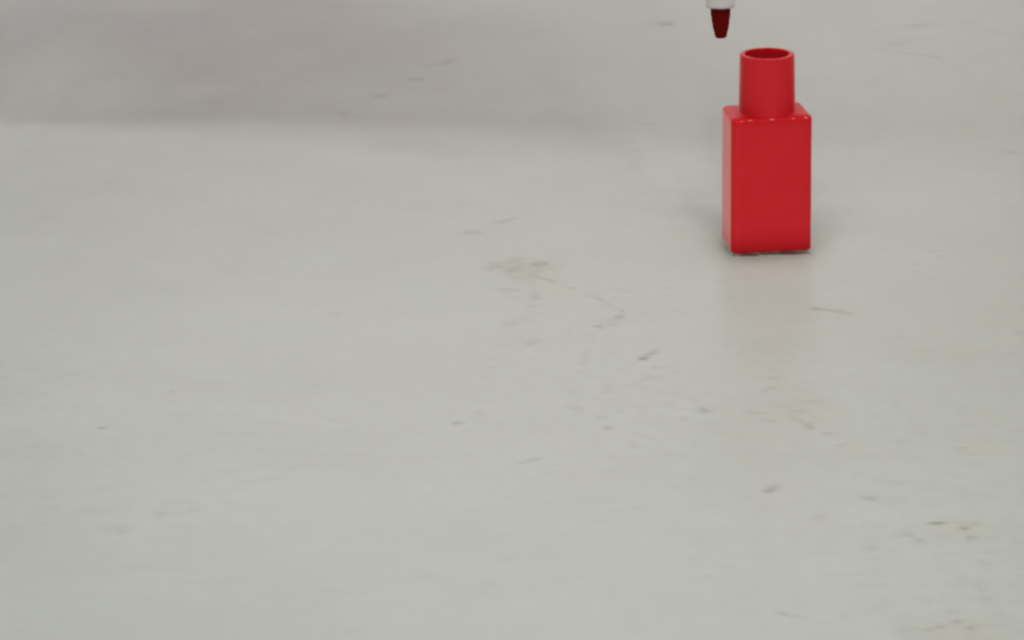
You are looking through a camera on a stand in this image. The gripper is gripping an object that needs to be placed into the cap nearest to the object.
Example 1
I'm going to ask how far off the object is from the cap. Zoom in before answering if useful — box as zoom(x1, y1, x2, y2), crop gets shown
zoom(570, 0, 800, 230)
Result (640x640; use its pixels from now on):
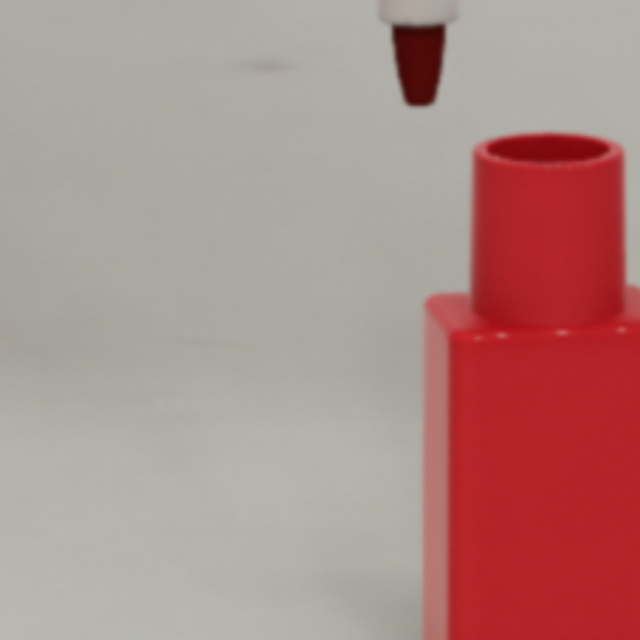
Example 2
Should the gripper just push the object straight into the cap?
No. Shift the object 7.7 mm to the right and 4.3 mm further from the camera. Then slide it straight in.
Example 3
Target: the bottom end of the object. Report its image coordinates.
(419, 105)
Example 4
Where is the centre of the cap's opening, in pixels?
(548, 149)
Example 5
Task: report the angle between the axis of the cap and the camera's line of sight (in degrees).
77 degrees
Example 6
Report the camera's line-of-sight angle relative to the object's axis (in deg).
78 degrees
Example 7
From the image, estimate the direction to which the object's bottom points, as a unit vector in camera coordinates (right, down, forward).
[0.03, 0.96, 0.28]
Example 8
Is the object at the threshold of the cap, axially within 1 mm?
no
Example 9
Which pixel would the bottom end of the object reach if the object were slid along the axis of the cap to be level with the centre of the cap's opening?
(419, 165)
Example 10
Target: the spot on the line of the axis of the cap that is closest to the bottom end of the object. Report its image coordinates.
(548, 89)
